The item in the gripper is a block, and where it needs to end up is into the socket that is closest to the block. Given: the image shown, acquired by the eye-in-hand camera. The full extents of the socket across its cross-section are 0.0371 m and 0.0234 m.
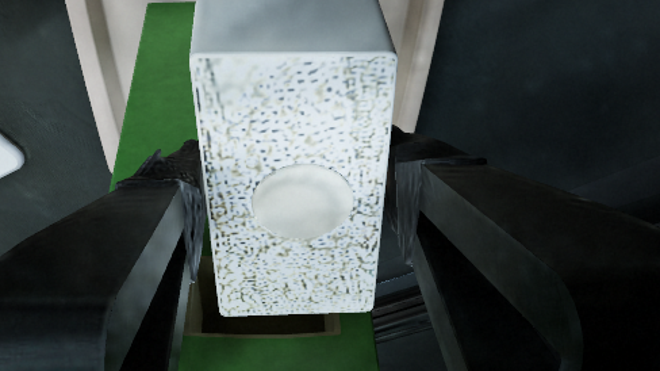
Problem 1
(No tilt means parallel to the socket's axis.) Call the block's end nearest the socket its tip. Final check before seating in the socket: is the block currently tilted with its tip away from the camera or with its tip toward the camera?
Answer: It is tilted with its tip 6° toward the camera.
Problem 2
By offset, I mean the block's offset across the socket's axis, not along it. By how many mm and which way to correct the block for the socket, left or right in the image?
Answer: 8.3 mm left
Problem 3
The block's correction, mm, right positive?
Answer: -8.3 mm
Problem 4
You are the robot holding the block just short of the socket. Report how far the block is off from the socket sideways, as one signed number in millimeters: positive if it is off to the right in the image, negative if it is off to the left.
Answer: +8.3 mm
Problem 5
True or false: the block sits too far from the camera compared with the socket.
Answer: False
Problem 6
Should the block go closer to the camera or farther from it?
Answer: Farther
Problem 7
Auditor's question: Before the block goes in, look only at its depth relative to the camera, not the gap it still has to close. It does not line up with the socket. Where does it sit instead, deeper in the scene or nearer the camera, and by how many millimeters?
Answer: Nearer the camera, 3.8 mm
